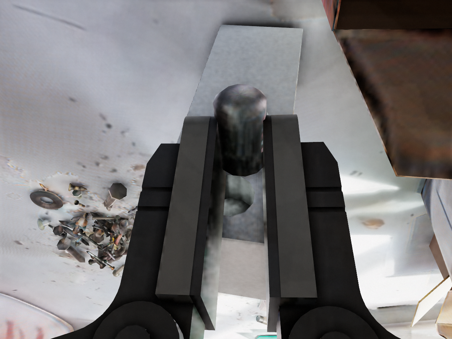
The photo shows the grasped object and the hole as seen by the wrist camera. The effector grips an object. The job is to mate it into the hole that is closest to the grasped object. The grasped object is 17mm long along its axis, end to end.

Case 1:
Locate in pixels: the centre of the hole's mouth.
(229, 194)
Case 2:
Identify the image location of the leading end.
(242, 159)
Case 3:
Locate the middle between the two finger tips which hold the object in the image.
(242, 169)
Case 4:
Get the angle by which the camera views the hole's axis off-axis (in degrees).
36.2
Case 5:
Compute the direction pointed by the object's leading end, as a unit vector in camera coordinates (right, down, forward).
[0.07, 0.69, 0.72]
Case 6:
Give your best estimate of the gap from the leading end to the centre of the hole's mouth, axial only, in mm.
12.8
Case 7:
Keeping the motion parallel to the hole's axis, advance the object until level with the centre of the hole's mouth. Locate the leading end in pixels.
(243, 193)
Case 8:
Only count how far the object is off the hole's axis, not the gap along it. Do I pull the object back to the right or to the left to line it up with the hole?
left
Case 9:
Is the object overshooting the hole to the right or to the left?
right
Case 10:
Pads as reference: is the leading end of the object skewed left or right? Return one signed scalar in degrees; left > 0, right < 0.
-0.1
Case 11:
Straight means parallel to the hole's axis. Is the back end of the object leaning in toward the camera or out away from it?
away
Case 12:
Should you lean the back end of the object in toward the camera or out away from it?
toward
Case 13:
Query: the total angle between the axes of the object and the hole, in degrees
4.0
